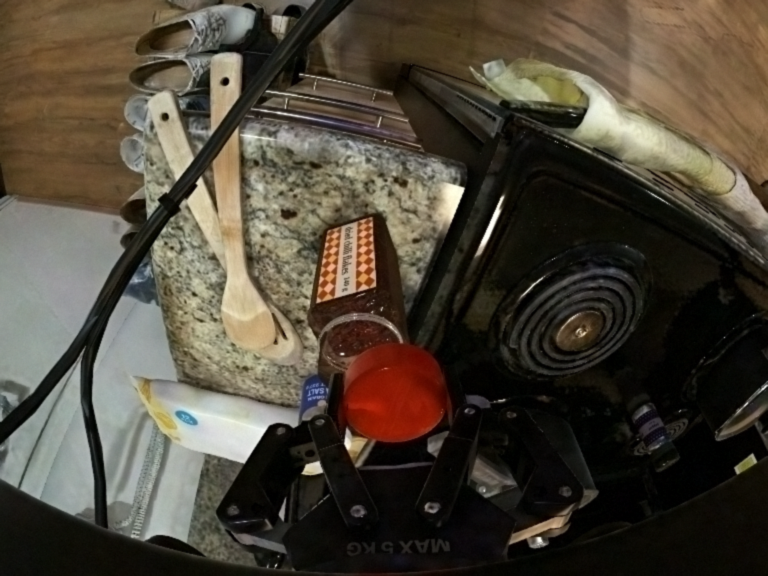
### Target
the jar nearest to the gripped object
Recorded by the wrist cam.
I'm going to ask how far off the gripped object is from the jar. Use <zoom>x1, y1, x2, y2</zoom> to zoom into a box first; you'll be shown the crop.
<zoom>230, 260, 470, 500</zoom>
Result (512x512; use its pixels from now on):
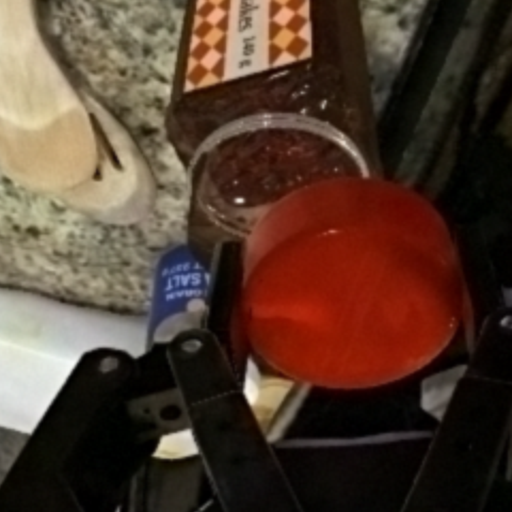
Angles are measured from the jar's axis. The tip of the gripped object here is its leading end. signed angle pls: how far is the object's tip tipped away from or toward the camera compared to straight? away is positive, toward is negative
+16°
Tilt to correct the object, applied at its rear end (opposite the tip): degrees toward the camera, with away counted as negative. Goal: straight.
-16°
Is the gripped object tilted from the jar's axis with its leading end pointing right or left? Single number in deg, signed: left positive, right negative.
-1
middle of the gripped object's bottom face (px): (349, 263)
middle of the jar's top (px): (277, 242)
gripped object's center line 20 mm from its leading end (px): (352, 311)
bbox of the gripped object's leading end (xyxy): [244, 175, 452, 339]
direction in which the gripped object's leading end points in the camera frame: [-0.02, -0.37, 0.93]
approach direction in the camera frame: [-0.05, -0.62, 0.79]
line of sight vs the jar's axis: 52 degrees
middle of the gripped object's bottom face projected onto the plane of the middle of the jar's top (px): (347, 240)
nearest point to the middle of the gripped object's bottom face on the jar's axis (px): (277, 266)
